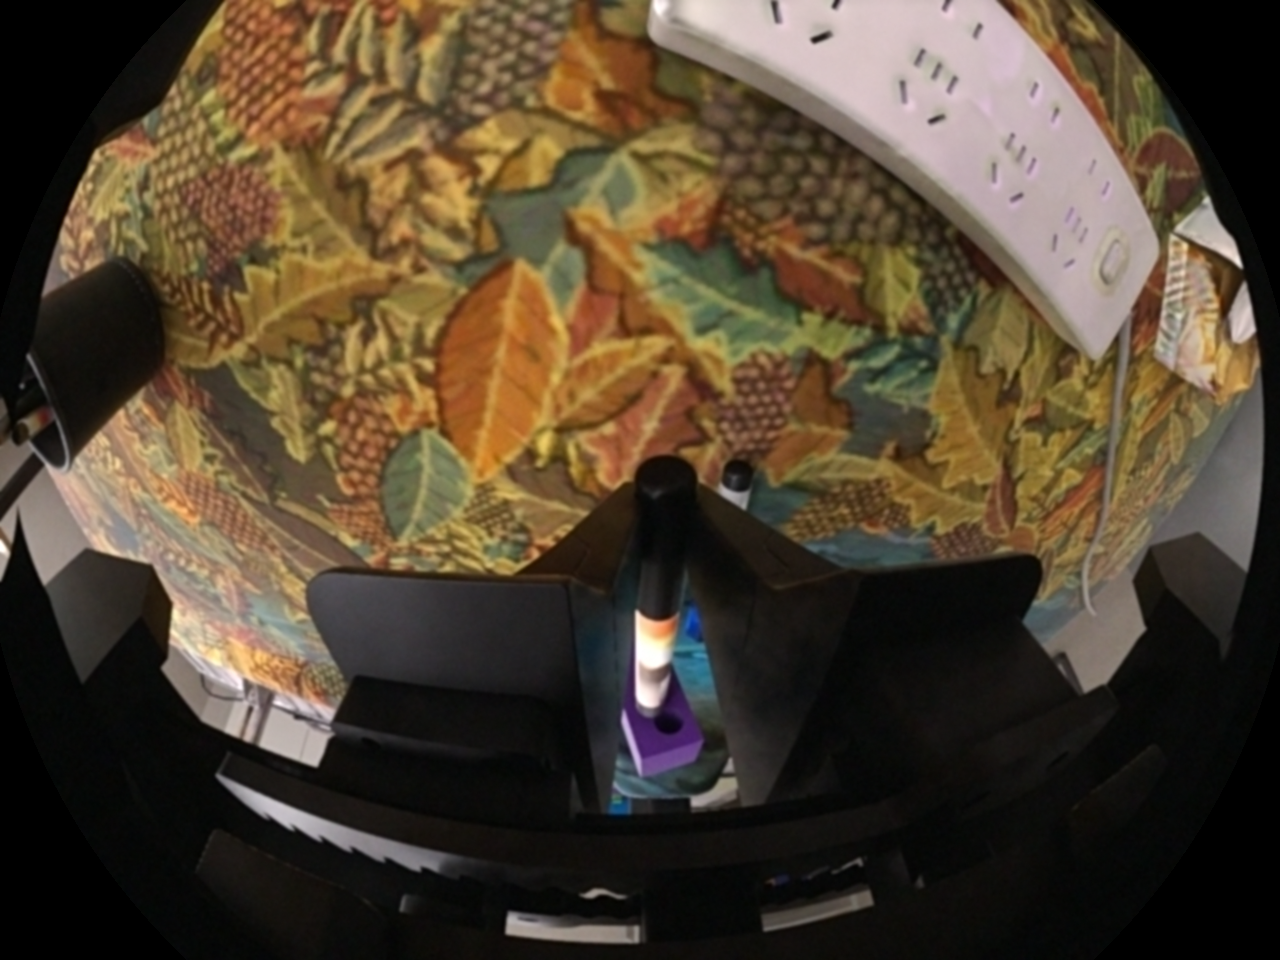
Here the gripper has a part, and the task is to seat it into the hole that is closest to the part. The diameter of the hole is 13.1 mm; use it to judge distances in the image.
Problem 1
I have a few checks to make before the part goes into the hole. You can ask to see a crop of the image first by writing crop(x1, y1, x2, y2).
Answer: crop(590, 640, 720, 770)
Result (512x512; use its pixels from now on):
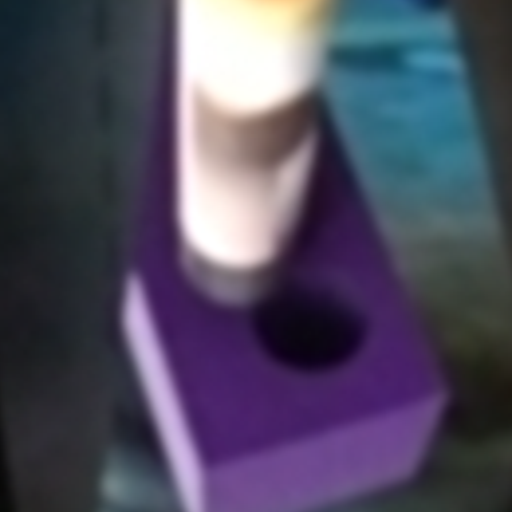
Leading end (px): [237, 260]
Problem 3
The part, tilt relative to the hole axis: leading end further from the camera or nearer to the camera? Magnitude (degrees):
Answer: Further, 1 degree
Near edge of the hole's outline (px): [306, 371]
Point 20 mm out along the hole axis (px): [322, 252]
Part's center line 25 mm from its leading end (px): [243, 176]
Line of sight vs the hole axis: 20 degrees
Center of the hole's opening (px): [311, 316]
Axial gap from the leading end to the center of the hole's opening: 1.9 mm
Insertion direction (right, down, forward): [0.00, 0.76, 0.65]
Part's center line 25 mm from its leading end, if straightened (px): [242, 171]
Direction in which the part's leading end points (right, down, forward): [-0.01, 0.75, 0.66]
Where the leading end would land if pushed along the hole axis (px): [237, 266]
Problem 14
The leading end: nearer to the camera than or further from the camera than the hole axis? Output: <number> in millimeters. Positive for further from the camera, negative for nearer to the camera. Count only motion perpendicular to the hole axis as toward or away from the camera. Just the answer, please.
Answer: +5.3
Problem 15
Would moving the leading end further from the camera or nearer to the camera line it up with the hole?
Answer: Nearer
